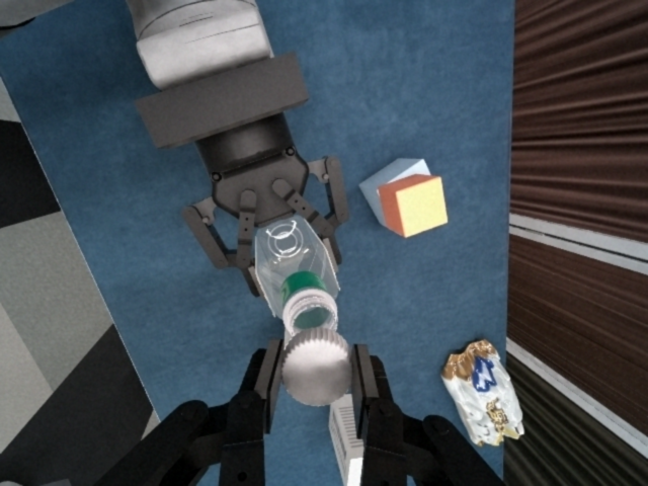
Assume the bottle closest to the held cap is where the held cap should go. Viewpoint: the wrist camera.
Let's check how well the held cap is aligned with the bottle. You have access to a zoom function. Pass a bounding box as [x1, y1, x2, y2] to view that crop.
[240, 280, 370, 410]
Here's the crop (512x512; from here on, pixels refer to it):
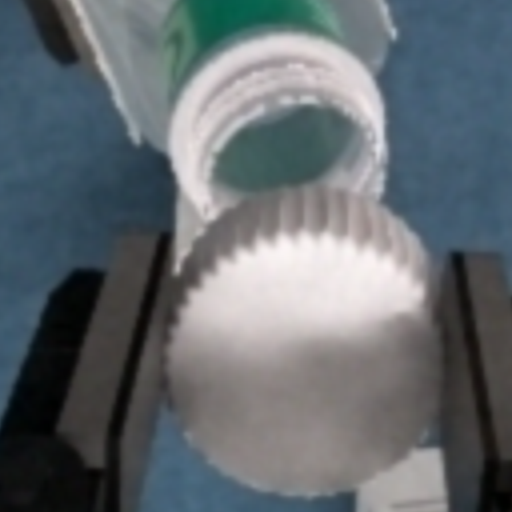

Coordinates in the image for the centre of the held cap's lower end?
[307, 310]

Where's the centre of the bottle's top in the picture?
[294, 180]

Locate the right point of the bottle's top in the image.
[384, 150]

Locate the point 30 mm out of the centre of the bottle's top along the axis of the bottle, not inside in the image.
[333, 299]

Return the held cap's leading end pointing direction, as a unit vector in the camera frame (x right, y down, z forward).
[-0.01, -0.16, 0.99]

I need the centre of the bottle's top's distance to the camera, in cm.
19.6 cm

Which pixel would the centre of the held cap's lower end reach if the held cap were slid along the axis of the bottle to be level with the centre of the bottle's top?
[270, 182]

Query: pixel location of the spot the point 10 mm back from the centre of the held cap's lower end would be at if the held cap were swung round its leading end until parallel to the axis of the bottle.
[321, 361]

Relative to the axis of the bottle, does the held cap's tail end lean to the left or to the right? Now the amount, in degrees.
9 deg left

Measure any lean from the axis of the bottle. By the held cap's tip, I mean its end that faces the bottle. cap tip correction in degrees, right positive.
-9

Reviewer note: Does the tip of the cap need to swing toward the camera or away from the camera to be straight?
The tip needs to swing 10° toward the camera.

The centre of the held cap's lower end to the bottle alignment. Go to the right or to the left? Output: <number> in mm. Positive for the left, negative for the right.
-4

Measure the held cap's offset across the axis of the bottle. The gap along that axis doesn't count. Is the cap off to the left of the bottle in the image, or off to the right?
It's off to the left.
